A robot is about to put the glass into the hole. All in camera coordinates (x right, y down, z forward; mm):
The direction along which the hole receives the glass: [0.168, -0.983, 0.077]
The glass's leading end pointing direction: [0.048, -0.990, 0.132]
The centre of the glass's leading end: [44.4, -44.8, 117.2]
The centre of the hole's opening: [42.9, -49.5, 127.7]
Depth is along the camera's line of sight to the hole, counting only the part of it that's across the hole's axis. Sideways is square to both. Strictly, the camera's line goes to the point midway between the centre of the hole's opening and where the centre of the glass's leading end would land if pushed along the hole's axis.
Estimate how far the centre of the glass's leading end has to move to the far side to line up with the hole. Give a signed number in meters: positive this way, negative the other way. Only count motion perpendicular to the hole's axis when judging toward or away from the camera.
+0.0091

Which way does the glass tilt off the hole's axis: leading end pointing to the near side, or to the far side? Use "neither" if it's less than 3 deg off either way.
neither

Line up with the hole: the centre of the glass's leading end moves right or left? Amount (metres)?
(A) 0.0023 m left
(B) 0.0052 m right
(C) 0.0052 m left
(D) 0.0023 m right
C

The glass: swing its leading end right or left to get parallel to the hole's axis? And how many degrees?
Right, 8 deg
